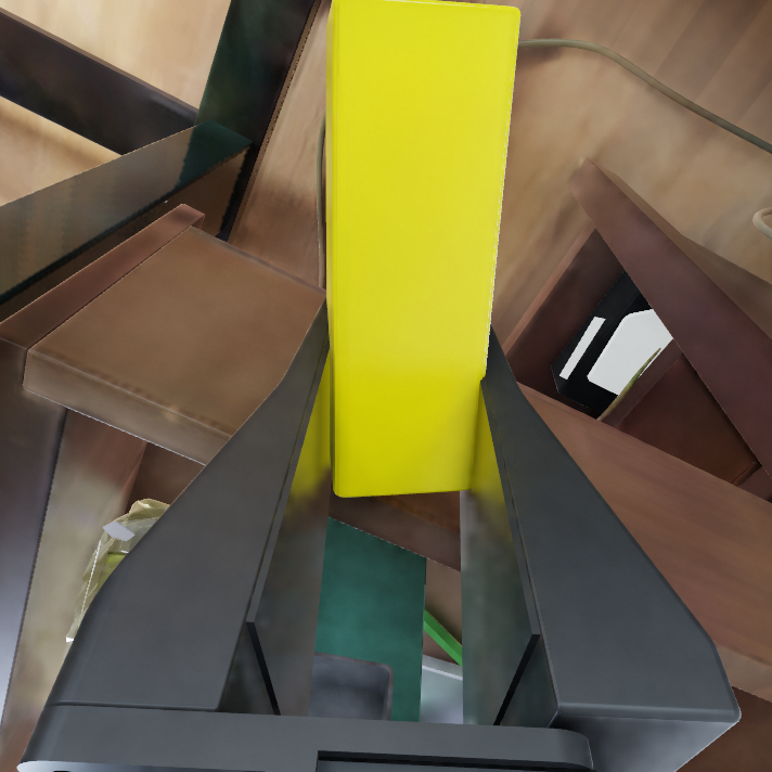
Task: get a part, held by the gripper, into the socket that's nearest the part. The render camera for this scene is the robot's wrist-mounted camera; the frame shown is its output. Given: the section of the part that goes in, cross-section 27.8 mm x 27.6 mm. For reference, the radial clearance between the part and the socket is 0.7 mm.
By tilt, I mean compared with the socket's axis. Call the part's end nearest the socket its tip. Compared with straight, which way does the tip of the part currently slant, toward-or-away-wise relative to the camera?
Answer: Toward the camera
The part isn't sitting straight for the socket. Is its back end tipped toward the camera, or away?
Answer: Away
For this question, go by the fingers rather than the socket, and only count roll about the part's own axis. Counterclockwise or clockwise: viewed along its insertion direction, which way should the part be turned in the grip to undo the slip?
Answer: It should be turned clockwise in the grip.
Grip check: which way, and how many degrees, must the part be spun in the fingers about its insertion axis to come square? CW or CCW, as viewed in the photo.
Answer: CW 9.8°
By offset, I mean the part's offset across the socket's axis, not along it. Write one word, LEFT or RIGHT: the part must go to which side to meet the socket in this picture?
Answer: LEFT
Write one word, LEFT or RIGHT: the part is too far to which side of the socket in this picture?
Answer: RIGHT
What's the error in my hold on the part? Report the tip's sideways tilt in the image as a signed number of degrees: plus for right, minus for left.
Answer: 6.7°
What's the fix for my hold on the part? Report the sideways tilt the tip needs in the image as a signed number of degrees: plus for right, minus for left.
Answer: -6.7°
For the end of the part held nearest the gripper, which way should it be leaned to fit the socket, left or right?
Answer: right
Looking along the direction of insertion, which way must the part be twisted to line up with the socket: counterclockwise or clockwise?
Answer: clockwise
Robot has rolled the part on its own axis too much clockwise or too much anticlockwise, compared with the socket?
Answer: anticlockwise
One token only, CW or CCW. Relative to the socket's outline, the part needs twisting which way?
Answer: CW
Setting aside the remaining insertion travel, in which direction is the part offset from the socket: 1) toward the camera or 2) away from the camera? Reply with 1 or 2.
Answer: 2
